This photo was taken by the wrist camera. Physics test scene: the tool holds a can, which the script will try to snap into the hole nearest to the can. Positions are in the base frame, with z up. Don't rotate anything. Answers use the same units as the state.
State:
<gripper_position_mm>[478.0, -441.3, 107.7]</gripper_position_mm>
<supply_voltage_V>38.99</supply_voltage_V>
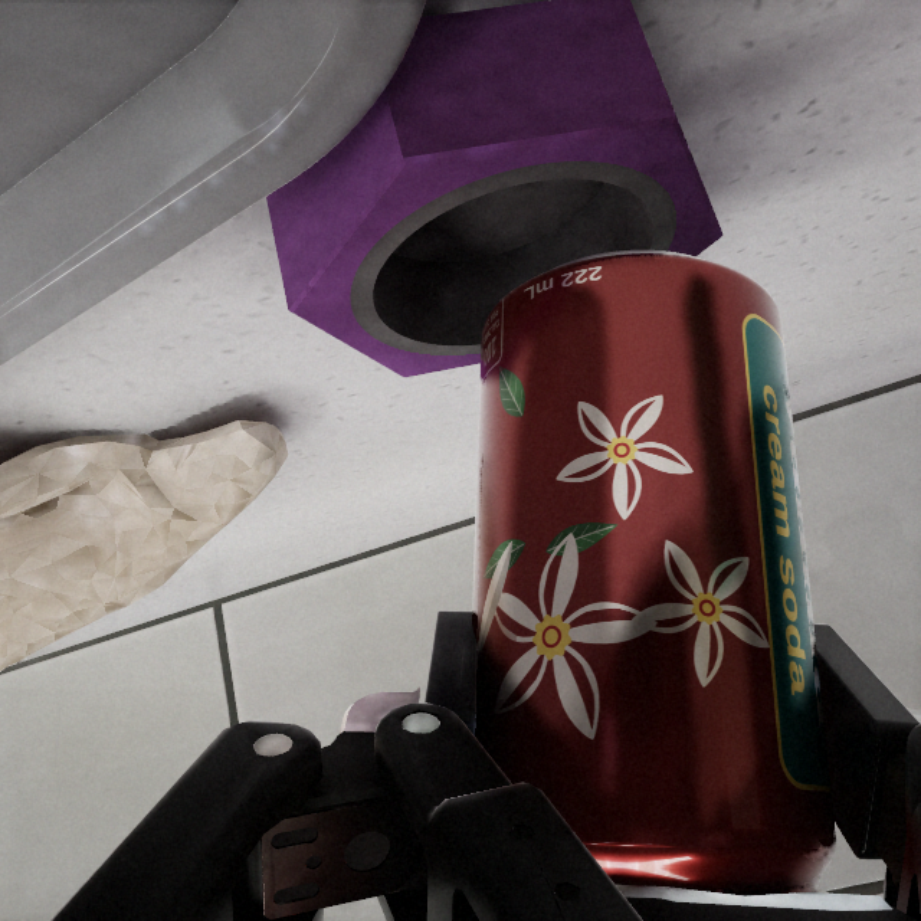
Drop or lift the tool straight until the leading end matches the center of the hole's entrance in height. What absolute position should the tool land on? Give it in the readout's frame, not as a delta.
[478.0, -441.3, 91.7]
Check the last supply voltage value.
38.99 V
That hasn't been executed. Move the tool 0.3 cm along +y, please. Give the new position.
[478.0, -438.3, 107.7]
